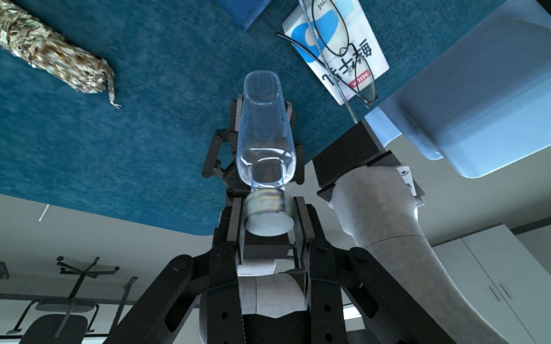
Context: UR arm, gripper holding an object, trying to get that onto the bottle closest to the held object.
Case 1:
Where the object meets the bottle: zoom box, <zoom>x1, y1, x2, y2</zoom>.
<zoom>220, 160, 320, 260</zoom>
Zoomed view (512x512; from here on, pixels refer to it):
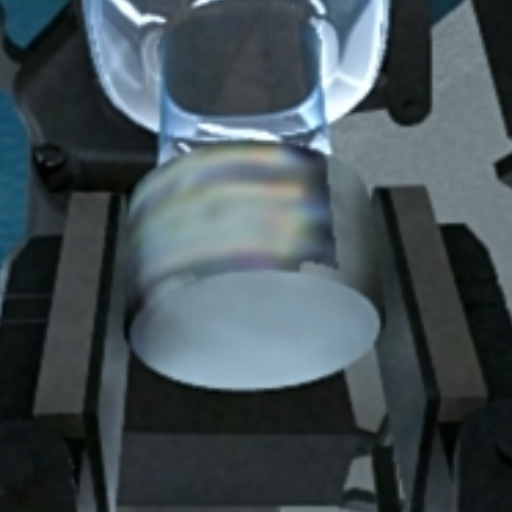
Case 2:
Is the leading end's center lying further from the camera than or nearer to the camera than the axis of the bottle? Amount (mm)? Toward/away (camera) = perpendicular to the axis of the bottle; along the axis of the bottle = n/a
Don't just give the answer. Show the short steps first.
Leading end at [250, 214], bottle at [246, 177]
Gap along the axis ≈ 8.3 mm
Pushed straight on, it lands at [247, 165]
Its miss has a component of 11.8 px nearer to the camera
Scale that way ≈ 4.07 px/mm
Offset = 11.8 / 4.07 = 2.9 mm
Answer: Nearer, 2.9 mm
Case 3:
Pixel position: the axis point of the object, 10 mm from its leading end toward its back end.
[253, 278]
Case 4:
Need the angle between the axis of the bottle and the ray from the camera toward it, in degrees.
54°
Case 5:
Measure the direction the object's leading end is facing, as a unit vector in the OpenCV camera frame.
[-0.07, -0.75, 0.65]
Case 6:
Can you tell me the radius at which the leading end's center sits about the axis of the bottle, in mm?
2.9 mm
